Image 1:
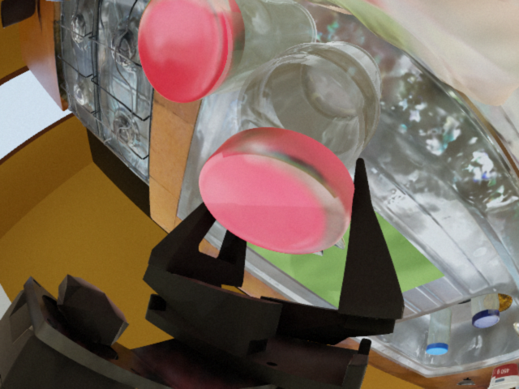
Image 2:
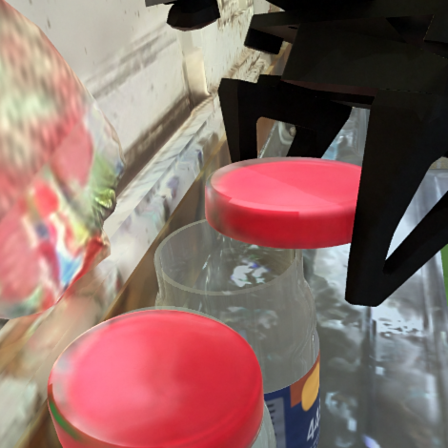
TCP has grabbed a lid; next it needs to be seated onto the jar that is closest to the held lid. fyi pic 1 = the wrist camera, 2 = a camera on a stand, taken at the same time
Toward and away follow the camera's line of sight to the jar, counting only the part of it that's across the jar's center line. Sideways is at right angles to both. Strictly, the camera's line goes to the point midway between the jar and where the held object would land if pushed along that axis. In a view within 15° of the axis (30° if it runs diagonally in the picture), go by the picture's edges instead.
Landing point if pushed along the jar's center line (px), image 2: [288, 239]
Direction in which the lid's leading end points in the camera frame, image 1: [0.38, -0.69, 0.62]
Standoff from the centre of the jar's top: 13.1 mm
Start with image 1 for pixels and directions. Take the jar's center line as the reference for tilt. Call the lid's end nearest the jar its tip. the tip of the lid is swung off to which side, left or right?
left
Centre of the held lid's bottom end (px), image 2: [287, 214]
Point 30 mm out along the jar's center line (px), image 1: [264, 156]
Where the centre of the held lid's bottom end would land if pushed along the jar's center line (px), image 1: [290, 175]
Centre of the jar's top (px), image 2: [224, 250]
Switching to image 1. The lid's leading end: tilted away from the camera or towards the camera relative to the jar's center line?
Towards
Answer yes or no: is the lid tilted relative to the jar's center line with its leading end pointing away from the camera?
No
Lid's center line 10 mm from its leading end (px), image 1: [272, 203]
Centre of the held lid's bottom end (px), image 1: [279, 189]
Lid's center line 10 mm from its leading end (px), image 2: [288, 192]
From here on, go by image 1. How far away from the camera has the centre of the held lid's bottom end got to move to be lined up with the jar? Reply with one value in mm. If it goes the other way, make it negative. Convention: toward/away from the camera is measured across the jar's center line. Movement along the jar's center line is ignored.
-24.2
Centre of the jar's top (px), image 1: [294, 126]
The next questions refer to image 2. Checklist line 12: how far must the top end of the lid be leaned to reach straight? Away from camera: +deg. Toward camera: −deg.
-7.2°
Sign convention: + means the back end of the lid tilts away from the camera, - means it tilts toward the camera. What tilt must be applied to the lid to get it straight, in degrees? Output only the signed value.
-7.2
